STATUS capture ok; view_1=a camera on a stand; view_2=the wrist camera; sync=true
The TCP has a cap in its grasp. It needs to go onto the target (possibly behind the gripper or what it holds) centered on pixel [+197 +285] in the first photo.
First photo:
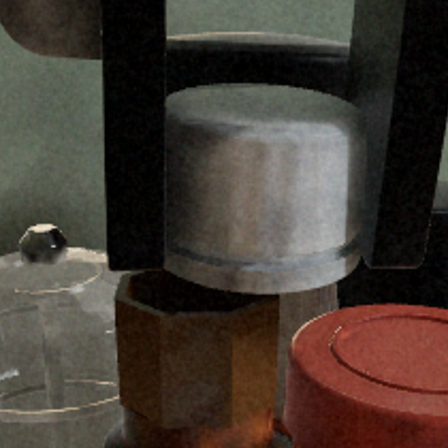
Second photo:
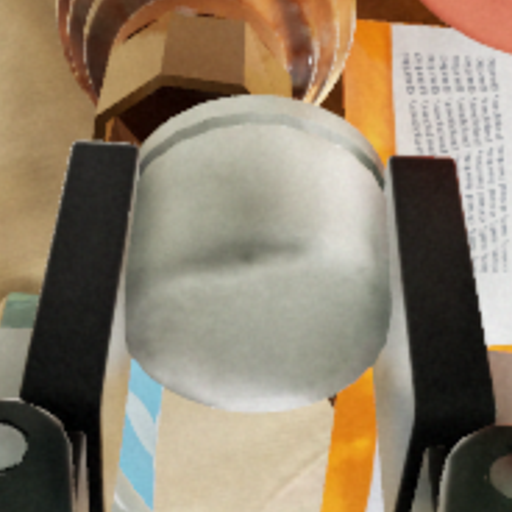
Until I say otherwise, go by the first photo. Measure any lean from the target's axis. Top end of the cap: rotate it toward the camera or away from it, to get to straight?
Away
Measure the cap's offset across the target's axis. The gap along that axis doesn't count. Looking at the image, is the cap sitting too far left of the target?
No
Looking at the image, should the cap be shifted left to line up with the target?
Yes
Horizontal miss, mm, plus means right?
7.9 mm
